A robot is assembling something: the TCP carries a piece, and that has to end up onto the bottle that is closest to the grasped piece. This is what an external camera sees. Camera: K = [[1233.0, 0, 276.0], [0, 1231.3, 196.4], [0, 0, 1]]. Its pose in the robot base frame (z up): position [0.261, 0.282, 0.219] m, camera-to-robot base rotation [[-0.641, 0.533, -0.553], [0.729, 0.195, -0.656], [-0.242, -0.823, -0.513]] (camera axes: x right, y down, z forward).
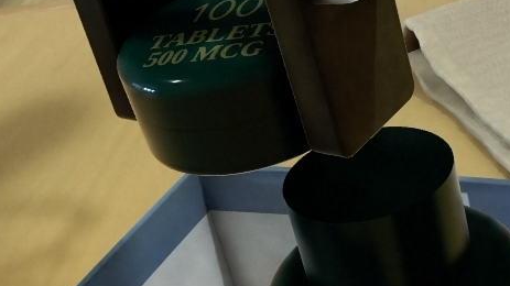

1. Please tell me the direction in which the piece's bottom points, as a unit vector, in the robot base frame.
[-0.03, 0.01, -1.00]

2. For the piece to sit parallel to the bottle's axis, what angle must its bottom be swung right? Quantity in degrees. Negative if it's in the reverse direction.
-1

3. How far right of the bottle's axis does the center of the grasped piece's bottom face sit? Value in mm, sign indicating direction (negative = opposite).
-15.6

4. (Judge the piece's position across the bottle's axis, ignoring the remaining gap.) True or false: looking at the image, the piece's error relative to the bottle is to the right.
False

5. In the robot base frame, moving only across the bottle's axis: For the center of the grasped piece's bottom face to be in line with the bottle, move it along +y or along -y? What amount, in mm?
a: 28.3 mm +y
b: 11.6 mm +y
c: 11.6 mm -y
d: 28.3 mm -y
b

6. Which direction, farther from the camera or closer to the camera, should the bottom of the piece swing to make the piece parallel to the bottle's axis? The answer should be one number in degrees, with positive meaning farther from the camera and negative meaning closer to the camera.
-1

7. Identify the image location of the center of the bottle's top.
[366, 172]

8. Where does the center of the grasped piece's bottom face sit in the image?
[258, 112]

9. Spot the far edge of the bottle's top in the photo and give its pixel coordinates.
[353, 131]

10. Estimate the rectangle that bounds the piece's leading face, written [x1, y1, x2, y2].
[149, 54, 370, 178]

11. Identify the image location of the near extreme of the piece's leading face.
[269, 169]

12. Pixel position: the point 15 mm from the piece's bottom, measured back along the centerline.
[233, 35]

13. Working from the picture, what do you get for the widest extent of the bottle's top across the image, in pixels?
174 px

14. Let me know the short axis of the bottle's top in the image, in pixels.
89 px

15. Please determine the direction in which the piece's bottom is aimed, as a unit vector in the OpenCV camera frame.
[0.27, 0.81, 0.52]

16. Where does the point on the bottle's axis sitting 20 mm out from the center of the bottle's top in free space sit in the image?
[342, 73]

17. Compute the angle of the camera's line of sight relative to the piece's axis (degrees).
62°

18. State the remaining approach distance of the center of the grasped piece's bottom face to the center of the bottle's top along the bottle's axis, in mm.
16.4 mm

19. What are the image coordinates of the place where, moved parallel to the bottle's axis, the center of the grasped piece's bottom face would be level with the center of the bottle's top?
[281, 191]

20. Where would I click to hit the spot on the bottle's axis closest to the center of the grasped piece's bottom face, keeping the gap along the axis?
[347, 91]
